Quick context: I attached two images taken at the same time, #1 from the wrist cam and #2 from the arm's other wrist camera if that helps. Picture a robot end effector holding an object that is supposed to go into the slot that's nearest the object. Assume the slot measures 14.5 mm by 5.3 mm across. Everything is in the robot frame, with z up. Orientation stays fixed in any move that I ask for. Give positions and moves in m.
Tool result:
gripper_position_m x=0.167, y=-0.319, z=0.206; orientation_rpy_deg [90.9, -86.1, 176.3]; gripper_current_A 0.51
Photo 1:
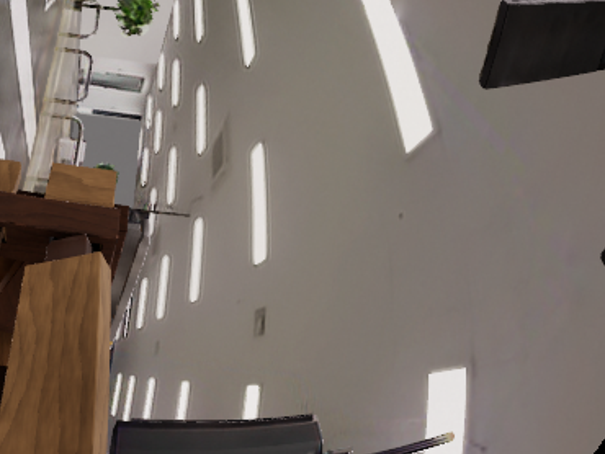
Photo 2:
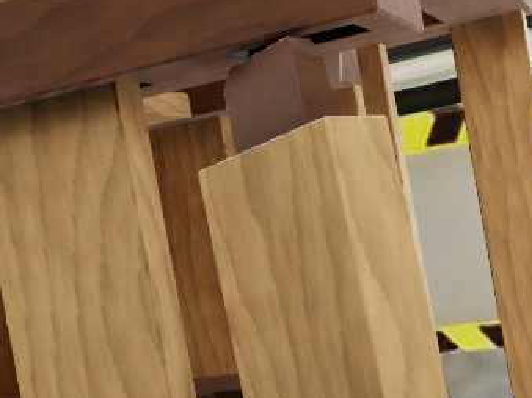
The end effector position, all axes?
x=0.167, y=-0.319, z=0.206
